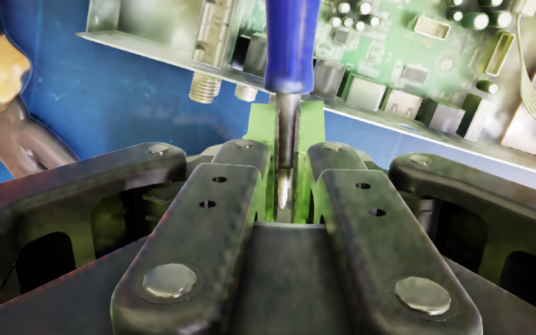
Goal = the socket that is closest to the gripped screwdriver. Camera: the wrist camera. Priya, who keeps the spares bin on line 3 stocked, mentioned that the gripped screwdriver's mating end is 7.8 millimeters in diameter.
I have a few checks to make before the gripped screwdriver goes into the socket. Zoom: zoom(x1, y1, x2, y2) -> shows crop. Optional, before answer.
zoom(200, 110, 350, 260)
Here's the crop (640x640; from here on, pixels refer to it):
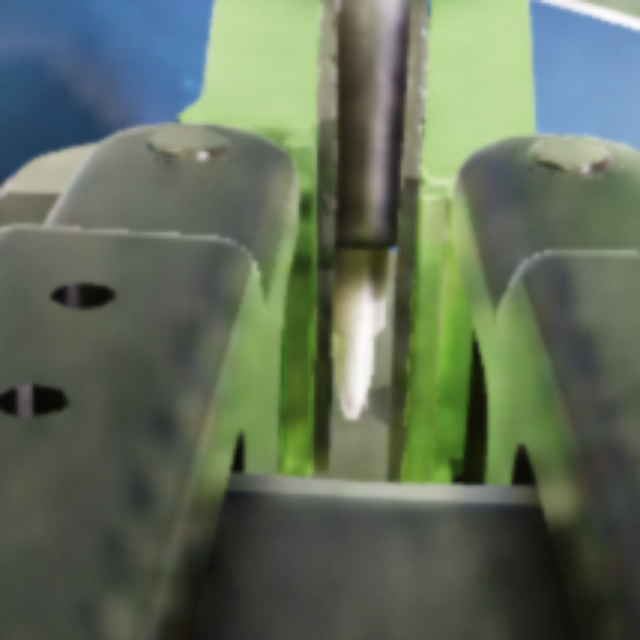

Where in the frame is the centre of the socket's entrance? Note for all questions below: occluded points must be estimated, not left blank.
(422, 406)

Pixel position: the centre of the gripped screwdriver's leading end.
(351, 417)

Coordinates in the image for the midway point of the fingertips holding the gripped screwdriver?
(364, 131)

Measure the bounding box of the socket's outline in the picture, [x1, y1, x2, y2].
[364, 382, 481, 432]

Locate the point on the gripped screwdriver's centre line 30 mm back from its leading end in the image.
(371, 30)

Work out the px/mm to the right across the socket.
12.6

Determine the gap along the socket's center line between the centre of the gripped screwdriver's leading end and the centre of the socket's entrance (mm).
1.1 mm

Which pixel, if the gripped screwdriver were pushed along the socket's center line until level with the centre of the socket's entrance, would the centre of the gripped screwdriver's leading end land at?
(350, 429)

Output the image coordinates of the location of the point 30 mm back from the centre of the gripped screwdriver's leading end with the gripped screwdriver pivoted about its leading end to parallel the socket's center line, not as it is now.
(371, 38)

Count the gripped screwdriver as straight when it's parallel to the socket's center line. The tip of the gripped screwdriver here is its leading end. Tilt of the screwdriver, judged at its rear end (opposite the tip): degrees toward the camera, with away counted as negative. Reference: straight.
-7°

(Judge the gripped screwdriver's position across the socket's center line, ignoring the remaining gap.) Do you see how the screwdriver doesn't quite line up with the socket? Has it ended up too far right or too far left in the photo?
It's ended up too far left.

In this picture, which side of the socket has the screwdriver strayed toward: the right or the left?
It has strayed toward the left.

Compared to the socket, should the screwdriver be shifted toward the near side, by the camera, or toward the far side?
Toward the far side, 5.2 mm.
